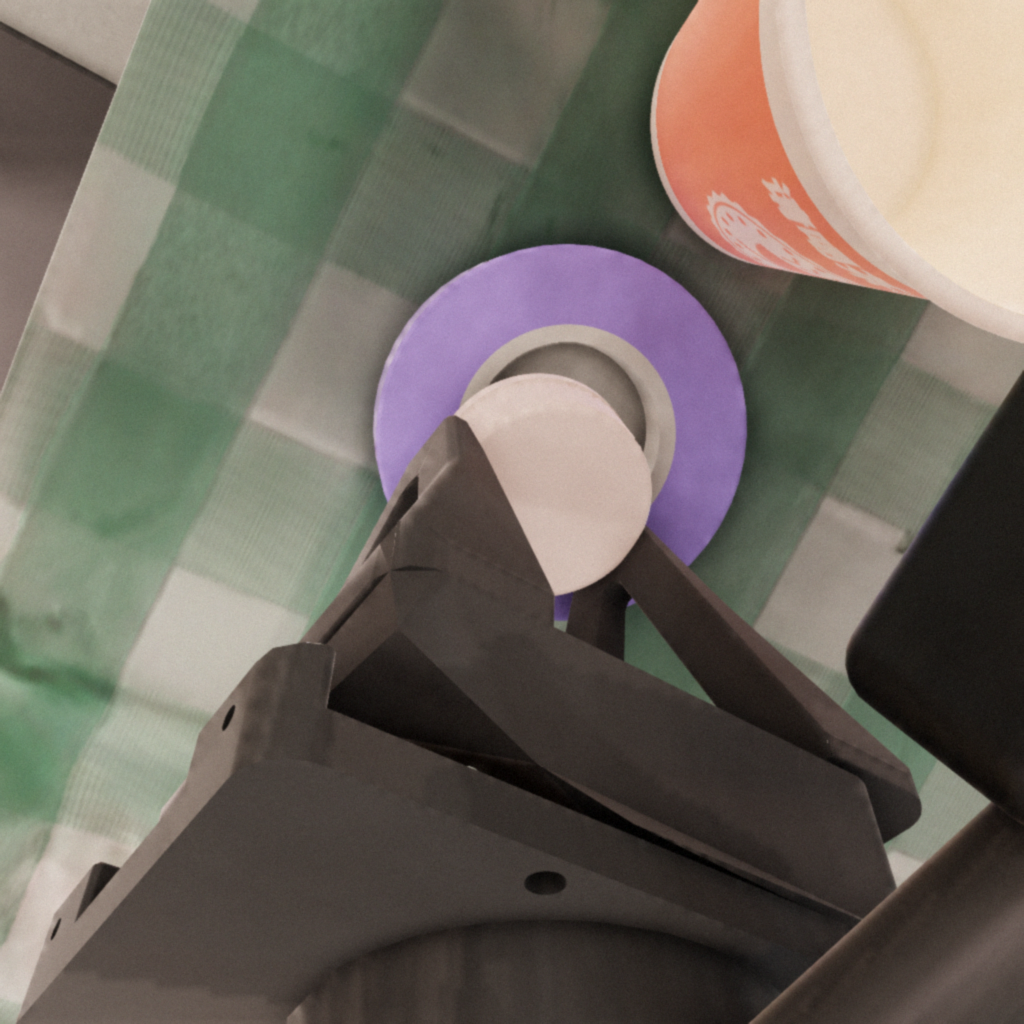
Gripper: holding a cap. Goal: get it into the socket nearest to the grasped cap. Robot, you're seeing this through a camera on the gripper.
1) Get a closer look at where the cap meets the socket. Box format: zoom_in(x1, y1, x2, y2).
zoom_in(370, 210, 820, 660)
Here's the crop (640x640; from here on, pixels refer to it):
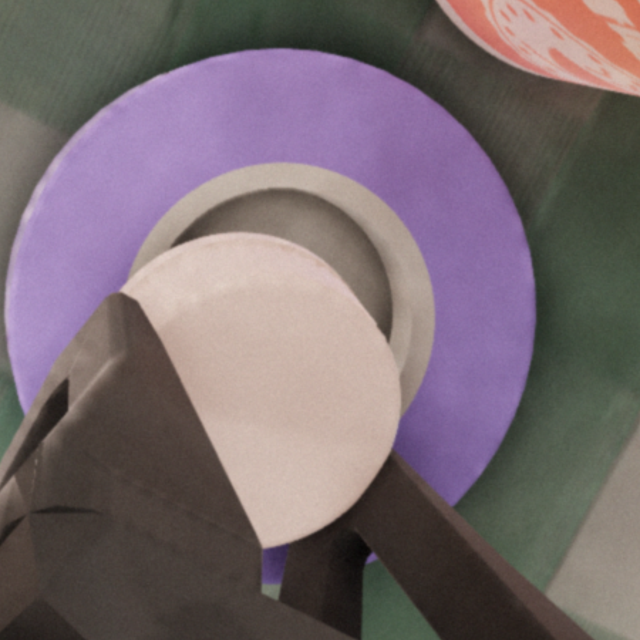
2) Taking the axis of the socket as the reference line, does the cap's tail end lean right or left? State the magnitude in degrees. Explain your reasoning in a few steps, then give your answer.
Leading end at (230, 371)
10 mm back along its center line: (247, 400)
If it were straight, that would be at (244, 383)
The difference has a component of 3.6 px right
At about 7.81 px/mm, that's 3.6 / 7.81 = 0.5 mm
Its tail end leans asin(0.5 / 10) = 3° that way, so its leading end points left
Answer: 3 degrees right
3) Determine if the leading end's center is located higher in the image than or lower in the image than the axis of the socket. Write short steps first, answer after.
Leading end at (230, 371), socket at (280, 325)
Gap along the axis ≈ 15.4 mm
Pushed straight in, it lands at (211, 355)
Its miss has a component of 28.9 px down in the image
Scale that way ≈ 6.98 px/mm
Offset = 28.9 / 6.98 = 4.1 mm
Answer: Lower
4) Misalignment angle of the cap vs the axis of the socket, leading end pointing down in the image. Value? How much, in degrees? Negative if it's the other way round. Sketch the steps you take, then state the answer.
Leading end at (230, 371)
10 mm back along its center line: (247, 400)
If it were straight, that would be at (244, 383)
The difference has a component of 17.2 px down in the image
At about 7.84 px/mm, that's 17.2 / 7.84 = 2.2 mm
Its tail end leans asin(2.2 / 10) = 13° that way, so its leading end points up in the image
Answer: -13
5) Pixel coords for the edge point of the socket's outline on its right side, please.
(411, 323)
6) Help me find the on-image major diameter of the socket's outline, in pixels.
273
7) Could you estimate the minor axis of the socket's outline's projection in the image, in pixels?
263
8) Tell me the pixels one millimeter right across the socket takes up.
6.9
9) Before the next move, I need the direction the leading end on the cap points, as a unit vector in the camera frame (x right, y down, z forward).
[-0.20, -0.39, 0.90]
